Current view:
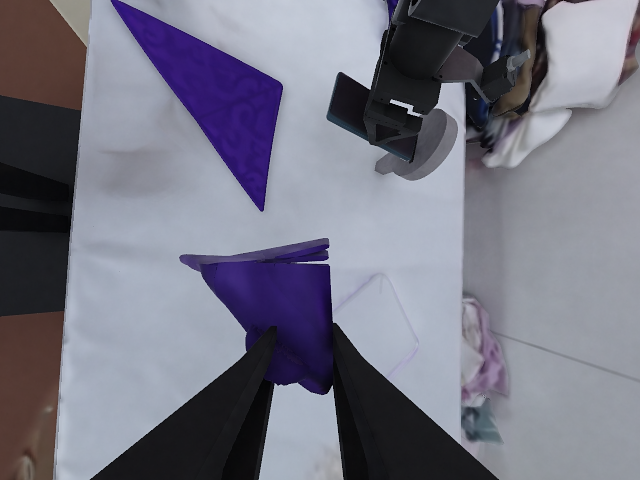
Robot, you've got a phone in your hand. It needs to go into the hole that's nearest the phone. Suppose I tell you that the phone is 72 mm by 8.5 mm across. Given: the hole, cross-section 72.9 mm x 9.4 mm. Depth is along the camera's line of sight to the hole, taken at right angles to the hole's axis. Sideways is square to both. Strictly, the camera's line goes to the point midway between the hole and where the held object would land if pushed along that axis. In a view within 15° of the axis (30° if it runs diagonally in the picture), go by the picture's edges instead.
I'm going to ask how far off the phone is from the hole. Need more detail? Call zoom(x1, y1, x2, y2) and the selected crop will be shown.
zoom(310, 50, 460, 200)
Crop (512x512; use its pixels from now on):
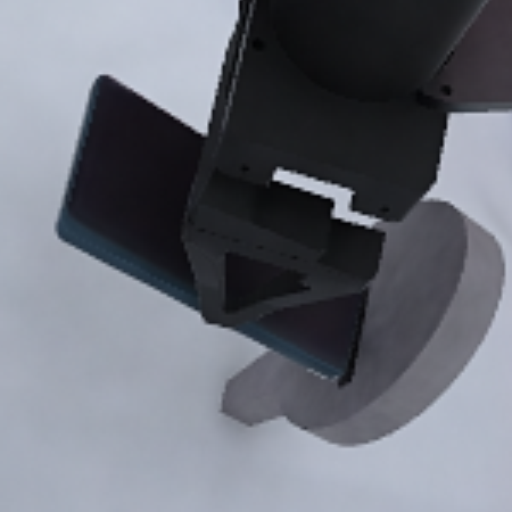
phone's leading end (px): [354, 313]
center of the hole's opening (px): [357, 320]
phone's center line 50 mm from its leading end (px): [274, 267]
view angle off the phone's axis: 58°
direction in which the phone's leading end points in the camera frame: [0.91, 0.25, 0.34]
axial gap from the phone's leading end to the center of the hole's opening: 13.0 mm
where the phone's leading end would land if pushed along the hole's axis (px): [373, 324]
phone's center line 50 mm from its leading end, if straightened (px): [275, 266]
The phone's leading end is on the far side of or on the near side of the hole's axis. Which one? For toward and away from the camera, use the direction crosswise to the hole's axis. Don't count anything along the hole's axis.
near side
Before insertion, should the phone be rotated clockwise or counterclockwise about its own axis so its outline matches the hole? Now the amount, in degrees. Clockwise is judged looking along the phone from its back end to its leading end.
0°
